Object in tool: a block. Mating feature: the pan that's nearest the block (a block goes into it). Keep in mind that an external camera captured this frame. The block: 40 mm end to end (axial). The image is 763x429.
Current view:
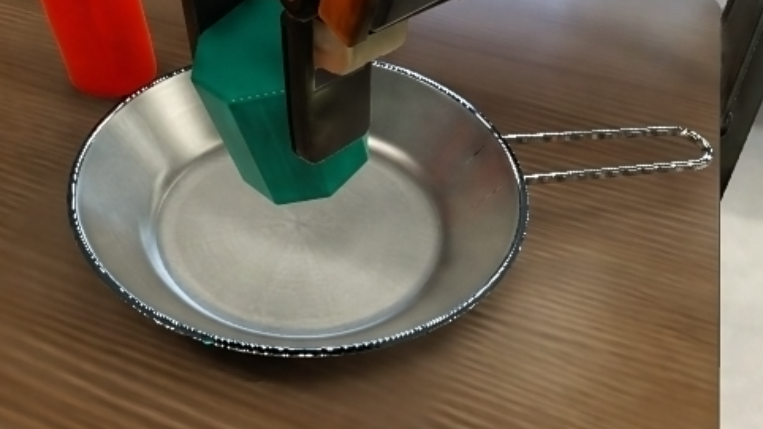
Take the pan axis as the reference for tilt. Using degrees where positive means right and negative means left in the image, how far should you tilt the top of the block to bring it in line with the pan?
16.5°
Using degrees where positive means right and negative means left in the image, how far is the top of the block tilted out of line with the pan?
-16.5°
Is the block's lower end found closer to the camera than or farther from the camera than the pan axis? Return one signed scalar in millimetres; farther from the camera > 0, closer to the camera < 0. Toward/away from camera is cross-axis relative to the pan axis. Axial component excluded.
-2
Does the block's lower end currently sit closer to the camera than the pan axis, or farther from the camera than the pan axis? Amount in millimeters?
closer, 2 mm
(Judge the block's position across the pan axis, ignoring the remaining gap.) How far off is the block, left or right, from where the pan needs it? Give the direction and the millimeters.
1 mm right
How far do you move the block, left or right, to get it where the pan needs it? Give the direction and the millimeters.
1 mm left
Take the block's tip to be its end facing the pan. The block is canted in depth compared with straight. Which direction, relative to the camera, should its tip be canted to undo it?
Toward the camera
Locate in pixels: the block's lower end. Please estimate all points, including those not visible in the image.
(305, 151)
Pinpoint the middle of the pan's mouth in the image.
(300, 170)
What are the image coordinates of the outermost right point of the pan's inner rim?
(514, 179)
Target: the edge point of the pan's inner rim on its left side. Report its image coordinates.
(82, 161)
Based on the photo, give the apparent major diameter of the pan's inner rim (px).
439 px
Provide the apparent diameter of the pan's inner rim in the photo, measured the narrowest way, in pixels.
289 px
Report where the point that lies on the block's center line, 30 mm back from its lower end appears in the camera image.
(275, 72)
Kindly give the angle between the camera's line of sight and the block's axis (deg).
44.8 degrees
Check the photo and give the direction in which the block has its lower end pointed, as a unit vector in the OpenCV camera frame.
[0.24, 0.52, 0.82]
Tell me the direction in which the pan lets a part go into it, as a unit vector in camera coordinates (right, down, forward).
[-0.05, 0.67, 0.75]
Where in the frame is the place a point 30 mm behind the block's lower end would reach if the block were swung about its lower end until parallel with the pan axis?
(309, 58)
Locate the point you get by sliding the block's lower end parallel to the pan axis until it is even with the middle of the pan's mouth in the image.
(304, 175)
